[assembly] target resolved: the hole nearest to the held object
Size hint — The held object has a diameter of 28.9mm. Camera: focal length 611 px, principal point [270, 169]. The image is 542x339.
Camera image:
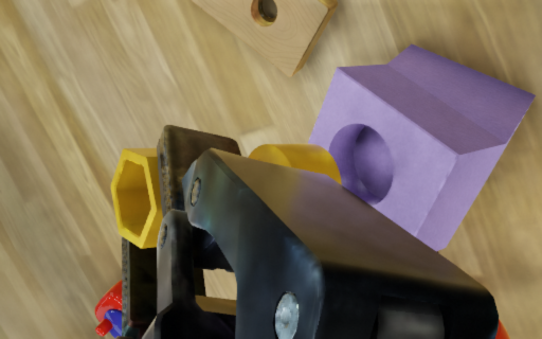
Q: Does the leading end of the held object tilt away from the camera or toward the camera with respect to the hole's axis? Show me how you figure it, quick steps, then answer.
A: Leading end at [312, 185]
50 mm back along its center line: [183, 194]
If it were straight, that would be at [189, 214]
The difference has a component of 3.0 px away from the camera
At about 1.88 px/mm, that's 3.0 / 1.88 = 1.6 mm
Its tail end leans asin(1.6 / 50) = 2° that way, so its leading end points toward the camera
Answer: Toward

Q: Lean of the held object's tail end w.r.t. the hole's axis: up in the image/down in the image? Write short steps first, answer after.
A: Leading end at [312, 185]
50 mm back along its center line: [183, 194]
If it were straight, that would be at [189, 214]
The difference has a component of 21.2 px up in the image
At about 3.49 px/mm, that's 21.2 / 3.49 = 6.1 mm
Its tail end leans asin(6.1 / 50) = 7° that way, so its leading end points down in the image
Answer: Up

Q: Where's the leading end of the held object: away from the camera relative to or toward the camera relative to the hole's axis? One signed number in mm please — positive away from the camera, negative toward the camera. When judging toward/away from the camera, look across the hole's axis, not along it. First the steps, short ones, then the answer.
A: Leading end at [312, 185], hole at [359, 165]
Gap along the axis ≈ 22.6 mm
Pushed straight in, it lands at [356, 175]
Its miss has a component of 5.0 px away from the camera
Scale that way ≈ 2.09 px/mm
Offset = 5.0 / 2.09 = 2.4 mm
Answer: +2.4
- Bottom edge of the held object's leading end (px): [318, 228]
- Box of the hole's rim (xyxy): [327, 123, 393, 206]
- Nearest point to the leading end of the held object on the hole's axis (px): [315, 175]
